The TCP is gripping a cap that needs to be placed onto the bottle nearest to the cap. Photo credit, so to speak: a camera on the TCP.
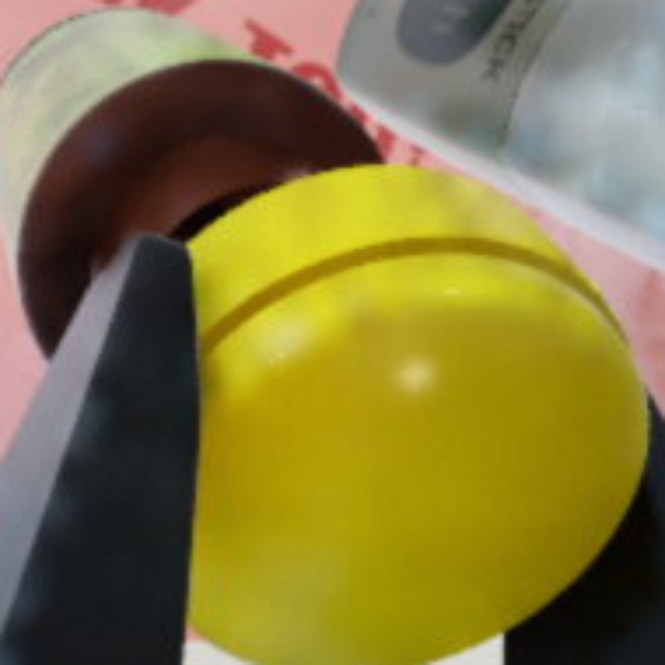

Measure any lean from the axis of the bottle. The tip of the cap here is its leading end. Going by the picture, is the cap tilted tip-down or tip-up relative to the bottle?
tip-up

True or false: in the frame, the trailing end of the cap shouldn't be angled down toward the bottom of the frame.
True

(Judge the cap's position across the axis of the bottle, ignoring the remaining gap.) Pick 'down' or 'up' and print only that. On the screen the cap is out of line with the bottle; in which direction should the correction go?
down

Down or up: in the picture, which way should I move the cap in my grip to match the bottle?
down

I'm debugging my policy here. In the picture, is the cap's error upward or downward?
Upward

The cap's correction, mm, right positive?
1.5 mm

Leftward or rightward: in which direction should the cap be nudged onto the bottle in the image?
Rightward
